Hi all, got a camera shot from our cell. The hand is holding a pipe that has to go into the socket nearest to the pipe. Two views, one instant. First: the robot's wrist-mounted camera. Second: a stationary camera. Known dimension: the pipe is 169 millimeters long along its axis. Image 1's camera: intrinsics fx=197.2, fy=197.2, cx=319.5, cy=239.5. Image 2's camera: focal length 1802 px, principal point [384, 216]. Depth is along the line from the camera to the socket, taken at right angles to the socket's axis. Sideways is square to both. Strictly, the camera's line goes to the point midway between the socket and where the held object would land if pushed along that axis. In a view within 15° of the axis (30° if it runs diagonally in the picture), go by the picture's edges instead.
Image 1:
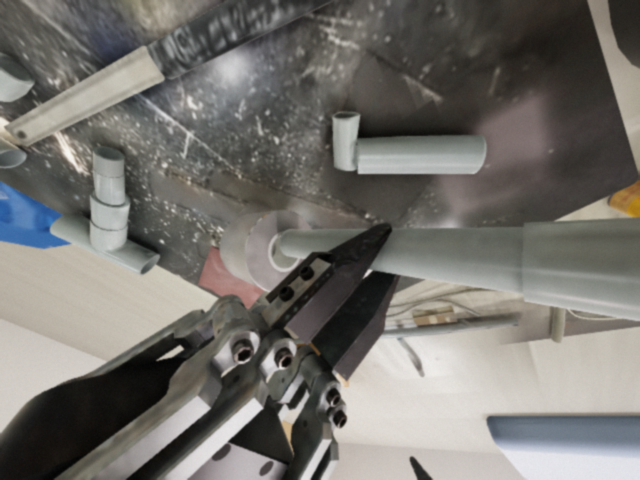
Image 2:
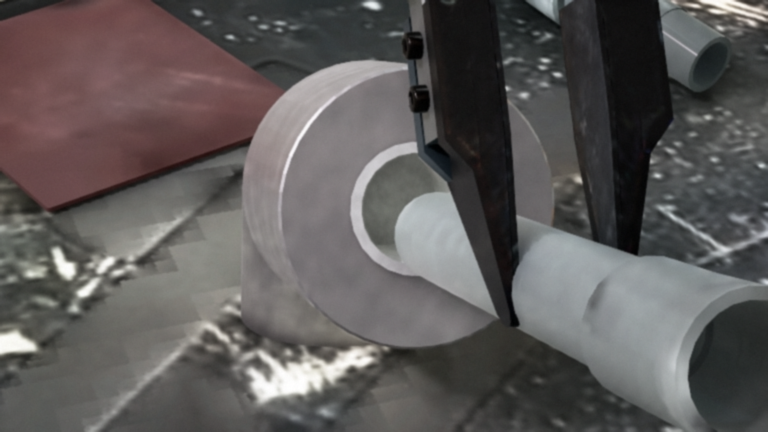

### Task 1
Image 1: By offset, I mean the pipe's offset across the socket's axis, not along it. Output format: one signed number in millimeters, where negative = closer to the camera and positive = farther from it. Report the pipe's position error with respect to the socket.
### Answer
1.1
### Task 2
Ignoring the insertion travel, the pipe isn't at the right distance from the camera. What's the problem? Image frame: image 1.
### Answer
It's too far from the camera.
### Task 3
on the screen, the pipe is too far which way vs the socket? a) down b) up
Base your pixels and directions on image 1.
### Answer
b
